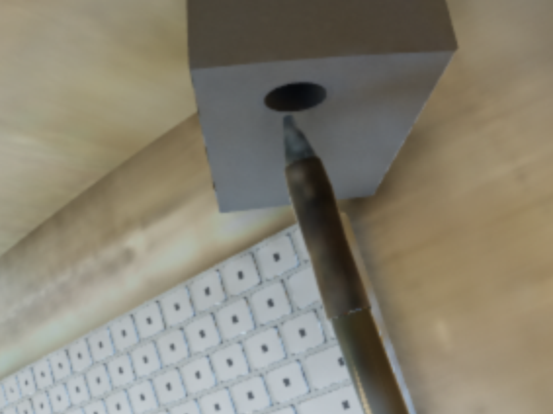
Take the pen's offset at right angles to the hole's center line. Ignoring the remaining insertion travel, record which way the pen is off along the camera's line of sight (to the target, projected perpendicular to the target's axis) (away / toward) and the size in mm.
Away, 5.4 mm

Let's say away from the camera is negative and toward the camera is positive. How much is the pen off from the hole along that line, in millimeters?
-5.4 mm

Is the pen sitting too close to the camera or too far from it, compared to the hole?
Too far

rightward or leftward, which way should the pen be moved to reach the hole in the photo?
rightward

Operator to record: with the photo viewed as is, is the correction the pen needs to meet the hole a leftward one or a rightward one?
Rightward

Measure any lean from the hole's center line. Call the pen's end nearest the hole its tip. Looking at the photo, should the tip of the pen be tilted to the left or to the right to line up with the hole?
To the right.

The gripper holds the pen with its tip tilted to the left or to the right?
The tip is tilted to the left.
